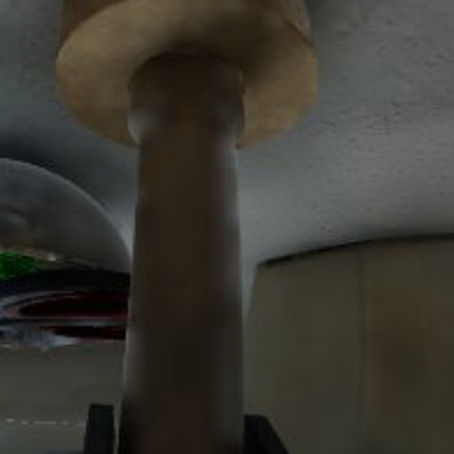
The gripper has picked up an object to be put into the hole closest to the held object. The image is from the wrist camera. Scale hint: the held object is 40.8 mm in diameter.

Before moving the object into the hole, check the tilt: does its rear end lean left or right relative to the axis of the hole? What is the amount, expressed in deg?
left, 1°
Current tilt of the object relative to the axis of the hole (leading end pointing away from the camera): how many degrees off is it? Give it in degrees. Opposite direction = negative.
1
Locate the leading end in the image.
[186, 86]
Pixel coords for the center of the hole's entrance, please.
[187, 87]
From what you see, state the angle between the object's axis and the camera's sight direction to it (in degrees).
50°
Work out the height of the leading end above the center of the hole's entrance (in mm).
2 mm
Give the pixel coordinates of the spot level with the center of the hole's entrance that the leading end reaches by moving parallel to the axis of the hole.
[186, 82]
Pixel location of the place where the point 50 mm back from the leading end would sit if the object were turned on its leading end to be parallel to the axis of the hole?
[189, 206]
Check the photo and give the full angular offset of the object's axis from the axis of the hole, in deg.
1°
